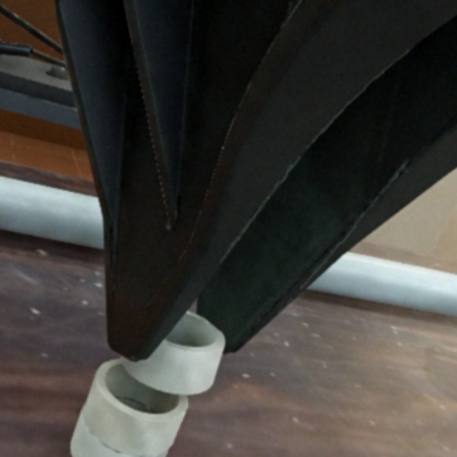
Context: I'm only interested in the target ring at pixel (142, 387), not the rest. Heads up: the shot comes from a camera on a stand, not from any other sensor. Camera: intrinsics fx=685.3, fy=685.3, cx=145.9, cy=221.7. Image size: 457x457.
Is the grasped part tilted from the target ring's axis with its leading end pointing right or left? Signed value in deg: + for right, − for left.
4
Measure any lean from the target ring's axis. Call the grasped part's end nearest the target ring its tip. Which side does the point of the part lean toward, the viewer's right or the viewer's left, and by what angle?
The viewer's right, 4°
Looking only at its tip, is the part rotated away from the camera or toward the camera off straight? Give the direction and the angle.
Toward the camera, 4°
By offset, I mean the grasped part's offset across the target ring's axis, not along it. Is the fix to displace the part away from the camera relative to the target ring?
No
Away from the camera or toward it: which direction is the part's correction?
Toward the camera.
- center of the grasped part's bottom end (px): (166, 368)
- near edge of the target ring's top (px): (131, 414)
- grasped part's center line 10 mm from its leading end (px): (178, 328)
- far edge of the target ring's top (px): (152, 363)
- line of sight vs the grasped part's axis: 63 degrees
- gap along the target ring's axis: 3.4 mm
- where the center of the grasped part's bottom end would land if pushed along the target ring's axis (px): (162, 380)
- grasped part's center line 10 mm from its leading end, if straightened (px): (181, 331)
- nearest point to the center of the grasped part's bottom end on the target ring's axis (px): (147, 374)
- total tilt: 6 degrees
